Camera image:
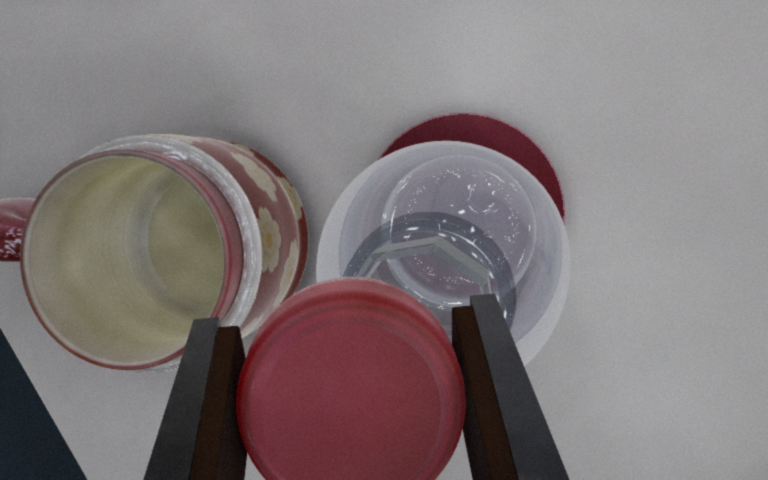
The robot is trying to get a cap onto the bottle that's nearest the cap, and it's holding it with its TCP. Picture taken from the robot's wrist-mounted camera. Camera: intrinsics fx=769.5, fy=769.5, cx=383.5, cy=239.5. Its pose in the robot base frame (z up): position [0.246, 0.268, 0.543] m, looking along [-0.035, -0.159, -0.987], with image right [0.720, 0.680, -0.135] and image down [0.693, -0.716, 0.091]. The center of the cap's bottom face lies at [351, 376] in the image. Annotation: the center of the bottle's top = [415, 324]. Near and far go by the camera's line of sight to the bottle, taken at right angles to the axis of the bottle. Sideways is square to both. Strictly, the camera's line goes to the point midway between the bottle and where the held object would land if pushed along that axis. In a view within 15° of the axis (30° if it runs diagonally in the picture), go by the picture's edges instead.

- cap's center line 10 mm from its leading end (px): [351, 394]
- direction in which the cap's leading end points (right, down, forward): [-0.04, -0.09, 1.00]
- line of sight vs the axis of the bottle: 12.7 deg
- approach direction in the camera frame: [0.14, -0.09, 0.99]
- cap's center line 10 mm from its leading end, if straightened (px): [339, 394]
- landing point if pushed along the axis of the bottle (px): [358, 366]
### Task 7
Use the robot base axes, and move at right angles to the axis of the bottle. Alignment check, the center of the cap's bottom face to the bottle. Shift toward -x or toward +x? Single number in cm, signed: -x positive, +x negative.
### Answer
-0.19
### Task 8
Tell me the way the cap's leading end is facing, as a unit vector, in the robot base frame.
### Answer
[-0.12, -0.12, -0.99]
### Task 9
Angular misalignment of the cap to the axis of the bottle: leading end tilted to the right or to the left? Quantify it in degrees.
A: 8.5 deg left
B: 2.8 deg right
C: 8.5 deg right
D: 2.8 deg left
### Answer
A
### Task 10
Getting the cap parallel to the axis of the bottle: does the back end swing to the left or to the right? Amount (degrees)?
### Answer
8.5 deg left
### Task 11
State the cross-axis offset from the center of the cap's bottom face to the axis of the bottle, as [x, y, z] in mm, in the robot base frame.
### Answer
[1.9, 11.8, 0.0]
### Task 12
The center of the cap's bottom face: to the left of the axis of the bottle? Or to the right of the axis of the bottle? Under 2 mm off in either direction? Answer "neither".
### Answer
left
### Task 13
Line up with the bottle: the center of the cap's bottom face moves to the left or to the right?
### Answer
right
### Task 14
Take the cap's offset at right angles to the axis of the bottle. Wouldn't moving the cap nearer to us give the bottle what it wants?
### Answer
Yes
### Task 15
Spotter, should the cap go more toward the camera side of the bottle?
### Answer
Yes
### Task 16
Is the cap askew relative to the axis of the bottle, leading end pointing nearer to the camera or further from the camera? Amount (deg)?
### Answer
5.1 deg further
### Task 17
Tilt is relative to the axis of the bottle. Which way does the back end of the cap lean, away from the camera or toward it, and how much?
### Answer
Toward the camera, 5.1 degrees.
